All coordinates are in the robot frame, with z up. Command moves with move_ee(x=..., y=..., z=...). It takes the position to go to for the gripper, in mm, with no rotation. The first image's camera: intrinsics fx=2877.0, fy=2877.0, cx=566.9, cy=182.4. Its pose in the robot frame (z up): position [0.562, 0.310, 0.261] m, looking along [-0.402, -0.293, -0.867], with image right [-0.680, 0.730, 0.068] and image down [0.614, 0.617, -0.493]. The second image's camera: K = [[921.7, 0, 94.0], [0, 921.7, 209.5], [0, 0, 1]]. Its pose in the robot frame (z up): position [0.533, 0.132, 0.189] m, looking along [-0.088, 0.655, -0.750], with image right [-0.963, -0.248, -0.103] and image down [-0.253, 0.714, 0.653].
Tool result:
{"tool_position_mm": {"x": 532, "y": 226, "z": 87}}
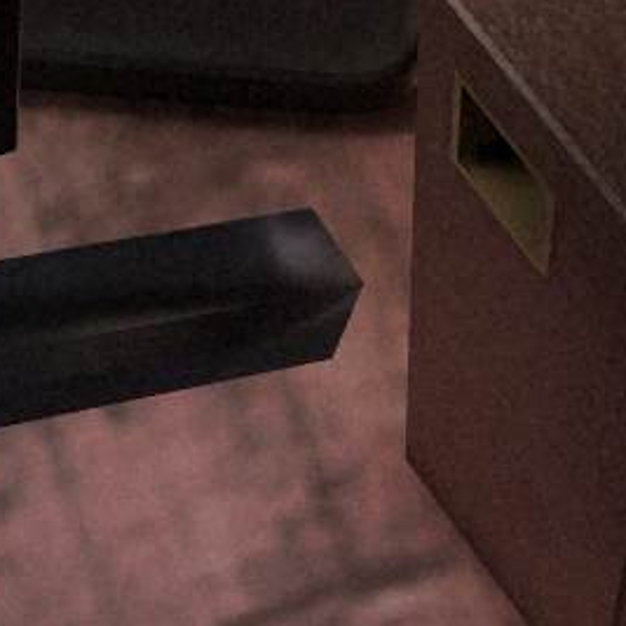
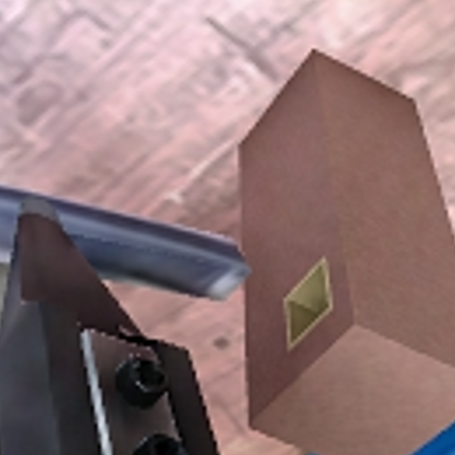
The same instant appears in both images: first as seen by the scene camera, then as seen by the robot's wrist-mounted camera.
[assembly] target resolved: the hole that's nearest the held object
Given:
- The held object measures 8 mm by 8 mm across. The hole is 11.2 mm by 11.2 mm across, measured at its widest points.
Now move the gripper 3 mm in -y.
move_ee(x=532, y=223, z=87)
